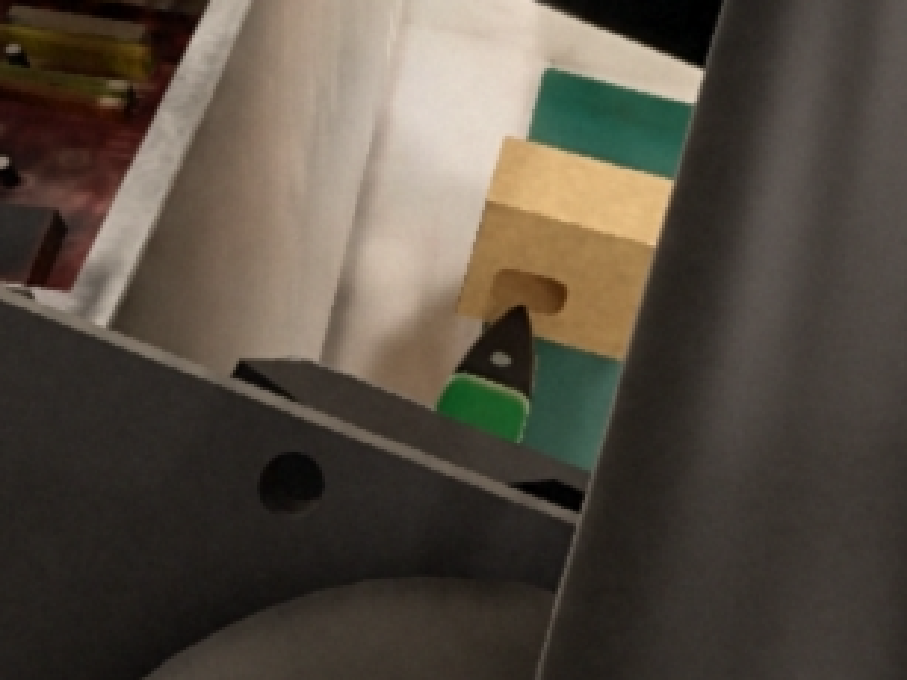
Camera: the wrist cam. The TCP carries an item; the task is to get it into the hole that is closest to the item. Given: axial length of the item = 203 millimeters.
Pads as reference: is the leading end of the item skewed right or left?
right

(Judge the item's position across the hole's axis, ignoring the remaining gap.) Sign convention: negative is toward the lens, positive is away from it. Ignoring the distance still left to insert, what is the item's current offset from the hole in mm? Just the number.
5.4

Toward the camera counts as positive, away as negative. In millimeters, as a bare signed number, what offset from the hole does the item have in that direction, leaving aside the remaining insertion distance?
-5.4

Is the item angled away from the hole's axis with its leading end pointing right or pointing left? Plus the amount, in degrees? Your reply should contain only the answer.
right, 7°

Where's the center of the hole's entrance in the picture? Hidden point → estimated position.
(529, 292)

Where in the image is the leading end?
(522, 308)

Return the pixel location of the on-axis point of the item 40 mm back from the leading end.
(485, 403)

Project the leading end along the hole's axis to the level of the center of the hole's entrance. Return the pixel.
(522, 306)
